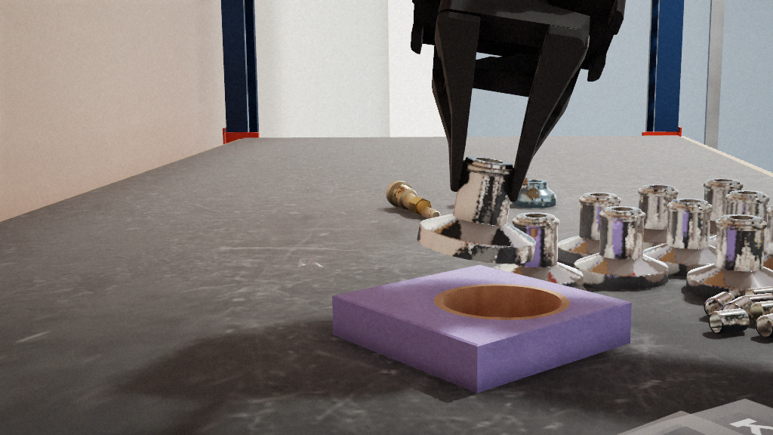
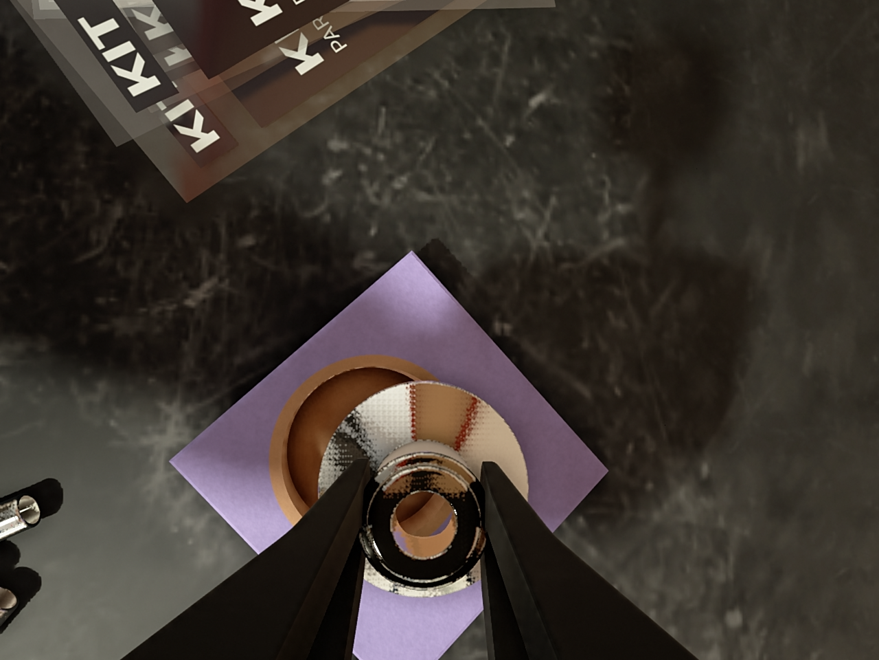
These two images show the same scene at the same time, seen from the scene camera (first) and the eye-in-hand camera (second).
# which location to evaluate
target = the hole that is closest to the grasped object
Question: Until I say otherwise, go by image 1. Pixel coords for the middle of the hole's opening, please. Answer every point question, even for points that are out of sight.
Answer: (501, 300)
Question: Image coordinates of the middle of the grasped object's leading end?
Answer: (474, 248)
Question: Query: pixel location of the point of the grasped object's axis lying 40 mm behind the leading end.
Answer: (488, 166)
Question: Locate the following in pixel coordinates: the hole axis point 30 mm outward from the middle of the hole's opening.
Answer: (501, 239)
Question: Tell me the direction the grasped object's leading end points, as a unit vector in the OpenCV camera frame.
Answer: [-0.15, 0.97, 0.19]
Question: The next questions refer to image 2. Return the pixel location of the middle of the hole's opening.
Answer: (373, 454)
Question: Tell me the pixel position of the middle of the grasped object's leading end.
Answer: (423, 481)
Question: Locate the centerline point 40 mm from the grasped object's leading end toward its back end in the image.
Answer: (423, 520)
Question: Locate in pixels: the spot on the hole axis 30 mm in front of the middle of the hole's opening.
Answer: (380, 470)
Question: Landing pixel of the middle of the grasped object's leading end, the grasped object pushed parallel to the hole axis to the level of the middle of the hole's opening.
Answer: (411, 466)
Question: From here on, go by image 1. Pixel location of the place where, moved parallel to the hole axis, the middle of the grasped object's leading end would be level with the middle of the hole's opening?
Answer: (474, 298)
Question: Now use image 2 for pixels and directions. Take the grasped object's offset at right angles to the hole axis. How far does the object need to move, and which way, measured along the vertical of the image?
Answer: 4.3 mm toward the top
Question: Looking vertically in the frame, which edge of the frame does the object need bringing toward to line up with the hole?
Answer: The top edge
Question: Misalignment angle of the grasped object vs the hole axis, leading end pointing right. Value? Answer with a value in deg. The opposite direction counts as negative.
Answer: 9
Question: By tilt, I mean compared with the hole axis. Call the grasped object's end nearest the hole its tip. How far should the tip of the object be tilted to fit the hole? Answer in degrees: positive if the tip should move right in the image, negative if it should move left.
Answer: -9°
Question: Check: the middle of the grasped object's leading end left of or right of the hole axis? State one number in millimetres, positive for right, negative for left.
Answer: 12.7
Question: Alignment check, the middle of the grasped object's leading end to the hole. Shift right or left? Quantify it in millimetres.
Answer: Left, 12.7 mm
